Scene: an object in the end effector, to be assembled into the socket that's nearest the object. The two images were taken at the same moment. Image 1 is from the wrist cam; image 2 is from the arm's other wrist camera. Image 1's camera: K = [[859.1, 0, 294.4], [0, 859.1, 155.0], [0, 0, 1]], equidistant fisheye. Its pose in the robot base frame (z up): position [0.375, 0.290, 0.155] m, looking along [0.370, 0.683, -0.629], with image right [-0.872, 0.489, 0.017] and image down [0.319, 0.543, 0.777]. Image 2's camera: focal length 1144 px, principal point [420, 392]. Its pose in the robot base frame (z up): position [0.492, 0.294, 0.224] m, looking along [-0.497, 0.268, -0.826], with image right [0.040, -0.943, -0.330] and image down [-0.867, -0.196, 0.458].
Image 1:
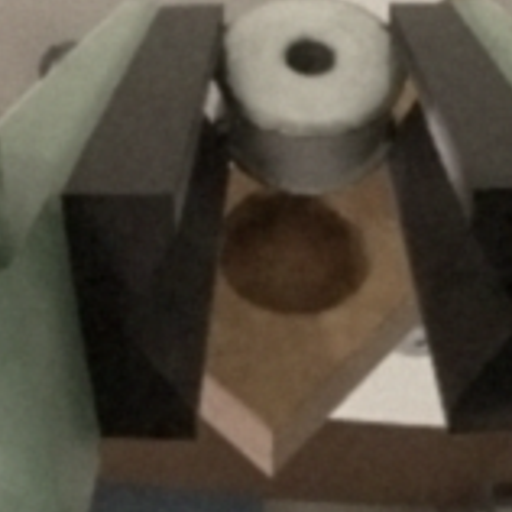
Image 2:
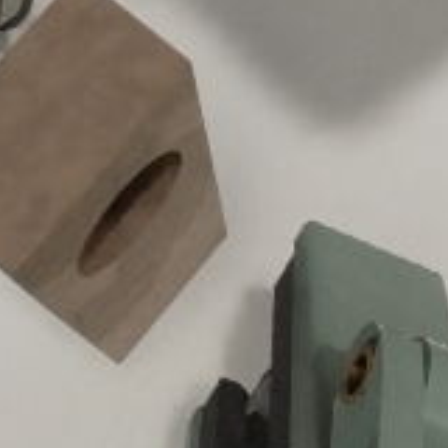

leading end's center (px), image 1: [305, 123]
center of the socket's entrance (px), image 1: [295, 246]
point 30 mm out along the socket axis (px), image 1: [302, 114]
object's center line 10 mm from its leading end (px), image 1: [309, 66]
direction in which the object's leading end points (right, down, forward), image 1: [-0.03, 0.61, 0.79]
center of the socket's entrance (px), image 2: [130, 214]
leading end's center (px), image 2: [286, 352]
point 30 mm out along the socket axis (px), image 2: [287, 337]
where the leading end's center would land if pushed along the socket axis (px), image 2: [119, 221]
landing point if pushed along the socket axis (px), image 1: [296, 262]
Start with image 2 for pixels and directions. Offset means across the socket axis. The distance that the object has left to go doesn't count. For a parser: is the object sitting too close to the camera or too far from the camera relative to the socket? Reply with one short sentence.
It is too close to the camera.
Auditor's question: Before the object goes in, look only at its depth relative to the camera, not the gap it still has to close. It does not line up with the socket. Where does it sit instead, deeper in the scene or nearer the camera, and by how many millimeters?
Nearer the camera, 2 mm
